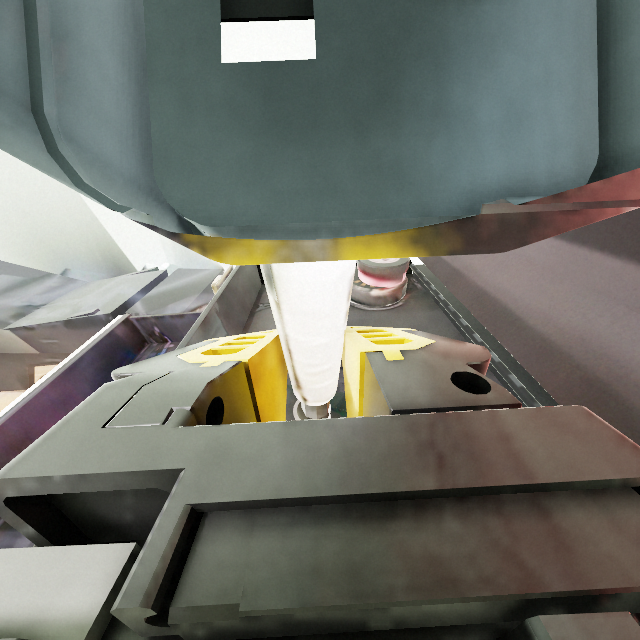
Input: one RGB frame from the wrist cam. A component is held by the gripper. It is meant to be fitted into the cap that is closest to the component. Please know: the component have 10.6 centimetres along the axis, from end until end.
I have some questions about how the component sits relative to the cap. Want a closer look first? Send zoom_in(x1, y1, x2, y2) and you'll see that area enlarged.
zoom_in(270, 320, 390, 440)
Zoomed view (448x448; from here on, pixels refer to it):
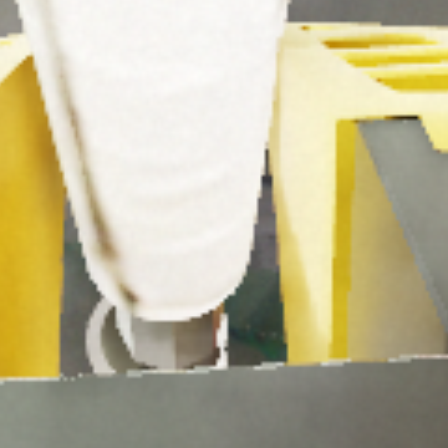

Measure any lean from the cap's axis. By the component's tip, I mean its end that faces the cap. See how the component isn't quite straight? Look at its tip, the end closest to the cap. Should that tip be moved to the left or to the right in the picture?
Right

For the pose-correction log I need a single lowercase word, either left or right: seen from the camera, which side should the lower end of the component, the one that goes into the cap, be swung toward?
right
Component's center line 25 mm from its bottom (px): x=166, y=237
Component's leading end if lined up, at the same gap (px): x=155, y=324
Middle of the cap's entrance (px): x=156, y=331
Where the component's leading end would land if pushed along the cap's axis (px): x=171, y=329

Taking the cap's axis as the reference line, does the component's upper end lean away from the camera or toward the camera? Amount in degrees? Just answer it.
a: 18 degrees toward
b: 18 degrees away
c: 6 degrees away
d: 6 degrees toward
d

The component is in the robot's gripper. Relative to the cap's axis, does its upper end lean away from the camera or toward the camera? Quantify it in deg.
Toward, 6 degrees
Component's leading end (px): x=170, y=321
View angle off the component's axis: 27 degrees
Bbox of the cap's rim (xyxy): [100, 283, 212, 385]
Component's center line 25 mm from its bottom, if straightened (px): x=156, y=224
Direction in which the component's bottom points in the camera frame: [0.01, 0.75, 0.66]
